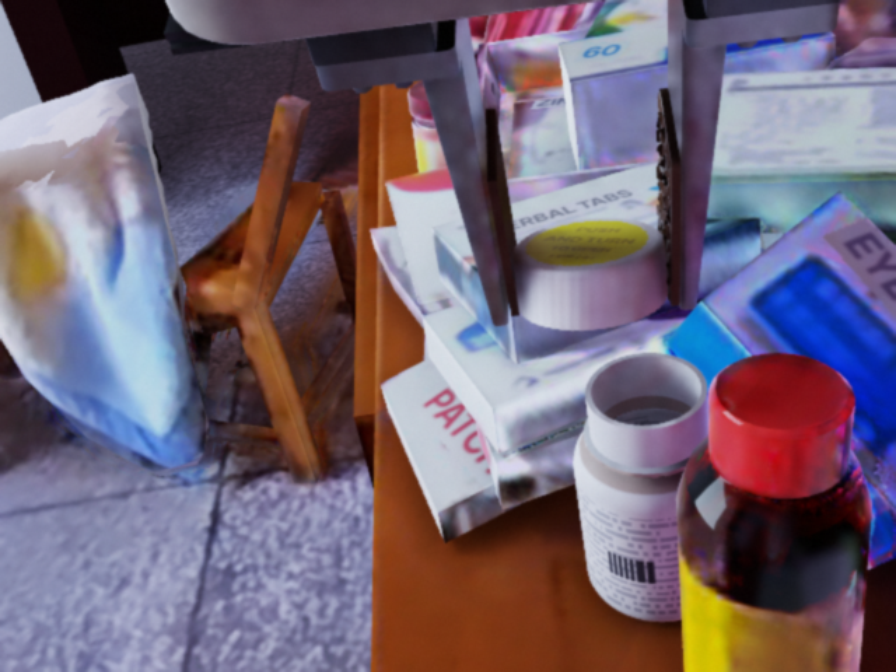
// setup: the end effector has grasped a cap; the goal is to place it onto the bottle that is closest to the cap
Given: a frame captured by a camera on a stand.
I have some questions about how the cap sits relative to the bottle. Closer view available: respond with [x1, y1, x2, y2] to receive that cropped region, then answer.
[420, 120, 780, 480]
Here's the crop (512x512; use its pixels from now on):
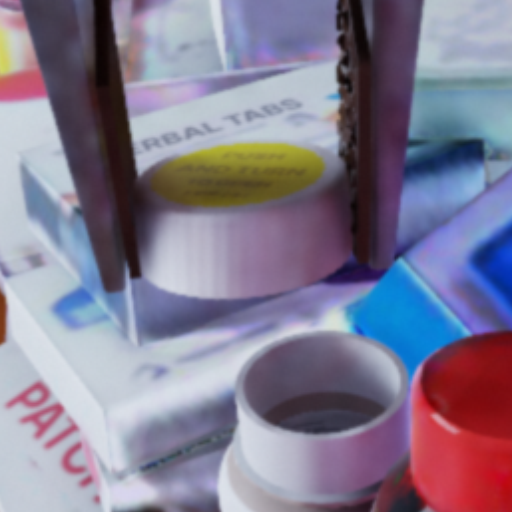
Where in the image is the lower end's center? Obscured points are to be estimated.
(245, 252)
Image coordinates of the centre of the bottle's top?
(320, 382)
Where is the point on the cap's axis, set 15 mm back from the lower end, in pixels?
(237, 173)
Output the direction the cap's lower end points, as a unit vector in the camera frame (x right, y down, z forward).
[0.14, 0.90, 0.42]
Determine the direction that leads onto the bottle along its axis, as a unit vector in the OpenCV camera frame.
[0.17, 0.80, 0.58]
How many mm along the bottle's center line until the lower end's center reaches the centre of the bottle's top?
25.4 mm
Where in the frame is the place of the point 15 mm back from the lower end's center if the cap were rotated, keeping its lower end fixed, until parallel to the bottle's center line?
(237, 180)
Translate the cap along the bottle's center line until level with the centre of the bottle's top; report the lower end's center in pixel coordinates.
(257, 365)
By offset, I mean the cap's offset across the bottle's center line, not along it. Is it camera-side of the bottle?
No.
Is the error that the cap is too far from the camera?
Yes
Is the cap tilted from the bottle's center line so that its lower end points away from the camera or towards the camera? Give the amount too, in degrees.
towards, 11°
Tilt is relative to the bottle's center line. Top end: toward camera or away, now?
away
